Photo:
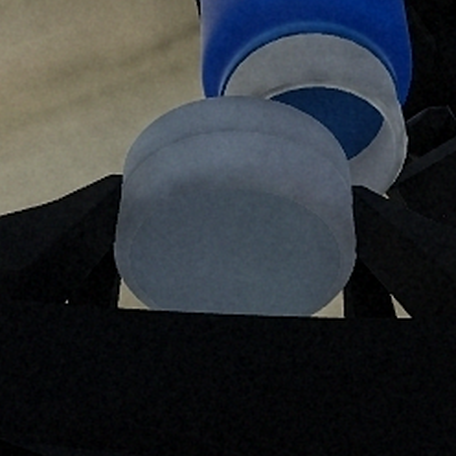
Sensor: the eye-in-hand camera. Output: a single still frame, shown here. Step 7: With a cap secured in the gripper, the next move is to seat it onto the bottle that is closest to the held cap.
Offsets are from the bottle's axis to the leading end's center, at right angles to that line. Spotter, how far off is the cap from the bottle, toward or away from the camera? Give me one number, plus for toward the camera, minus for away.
-1.3 mm
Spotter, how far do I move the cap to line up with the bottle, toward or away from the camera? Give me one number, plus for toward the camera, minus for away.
+1.3 mm
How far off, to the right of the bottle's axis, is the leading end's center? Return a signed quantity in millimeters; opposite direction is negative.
-14.2
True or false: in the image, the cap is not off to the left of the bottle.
False
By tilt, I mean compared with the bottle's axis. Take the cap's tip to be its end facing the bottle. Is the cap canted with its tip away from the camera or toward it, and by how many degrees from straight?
Tip toward the camera, 5°
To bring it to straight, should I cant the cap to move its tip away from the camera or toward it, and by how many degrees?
Tip away from the camera, 5°
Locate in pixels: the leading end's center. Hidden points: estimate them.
[236, 182]
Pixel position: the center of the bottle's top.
[313, 155]
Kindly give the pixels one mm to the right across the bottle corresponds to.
5.4
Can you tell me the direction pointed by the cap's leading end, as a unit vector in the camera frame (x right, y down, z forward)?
[0.03, -0.51, 0.86]
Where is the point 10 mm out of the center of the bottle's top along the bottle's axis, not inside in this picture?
[316, 189]
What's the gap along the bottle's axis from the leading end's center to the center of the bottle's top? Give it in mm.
5.8 mm
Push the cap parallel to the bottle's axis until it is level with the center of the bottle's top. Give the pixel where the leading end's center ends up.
[237, 163]
